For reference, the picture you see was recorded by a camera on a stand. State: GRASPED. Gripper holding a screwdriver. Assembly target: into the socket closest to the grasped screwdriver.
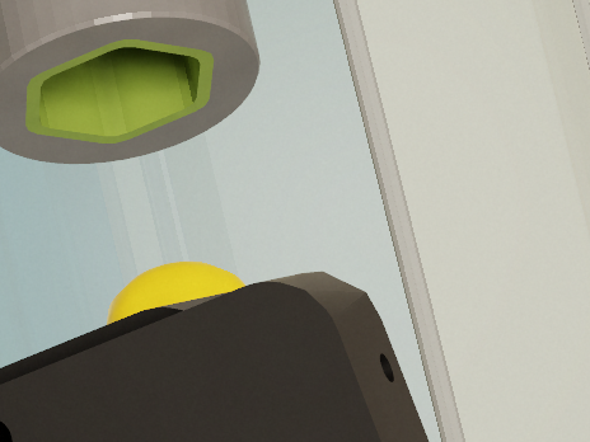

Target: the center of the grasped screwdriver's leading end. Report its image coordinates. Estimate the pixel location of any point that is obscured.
[173, 281]
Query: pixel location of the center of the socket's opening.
[119, 92]
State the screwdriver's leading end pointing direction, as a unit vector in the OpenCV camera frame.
[-0.17, -0.83, 0.52]
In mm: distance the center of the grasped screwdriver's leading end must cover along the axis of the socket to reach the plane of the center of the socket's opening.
25.0 mm
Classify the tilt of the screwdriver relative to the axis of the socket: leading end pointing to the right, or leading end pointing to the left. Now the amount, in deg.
right, 1°
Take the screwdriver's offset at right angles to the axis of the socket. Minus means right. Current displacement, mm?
-1.4 mm
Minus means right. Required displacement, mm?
1.4 mm
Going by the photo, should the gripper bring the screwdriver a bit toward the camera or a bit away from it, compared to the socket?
A bit away from the camera, 1.3 mm.
